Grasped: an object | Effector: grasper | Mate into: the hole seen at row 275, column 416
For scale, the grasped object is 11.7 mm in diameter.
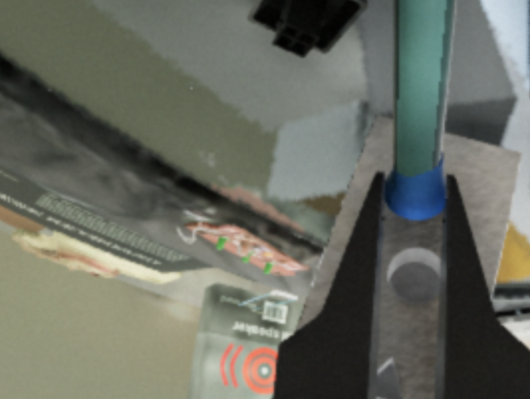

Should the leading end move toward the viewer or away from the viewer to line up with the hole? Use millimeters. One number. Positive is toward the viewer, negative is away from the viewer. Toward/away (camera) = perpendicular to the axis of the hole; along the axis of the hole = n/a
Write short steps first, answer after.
Leading end at [415, 197], hole at [416, 275]
Gap along the axis ≈ 18.4 mm
Pushed straight in, it lands at [413, 231]
Its miss has a component of 43.2 px away from the viewer
Scale that way ≈ 4.42 px/mm
Offset = 43.2 / 4.42 = 9.8 mm
Answer: 9.8
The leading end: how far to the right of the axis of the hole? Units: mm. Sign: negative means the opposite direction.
-1.8
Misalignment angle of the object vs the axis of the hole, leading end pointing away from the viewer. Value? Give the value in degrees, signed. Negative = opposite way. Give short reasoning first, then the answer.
Leading end at [415, 197]
30 mm back along its center line: [423, 62]
If it were straight, that would be at [423, 100]
The difference has a component of 42.4 px away from the viewer
At about 5.89 px/mm, that's 42.4 / 5.89 = 7.2 mm
Its back end leans asin(7.2 / 30) = 14° that way, so its leading end points toward the viewer
Answer: -14
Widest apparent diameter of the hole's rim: 59 px
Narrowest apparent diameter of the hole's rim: 57 px
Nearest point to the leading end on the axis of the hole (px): [420, 248]
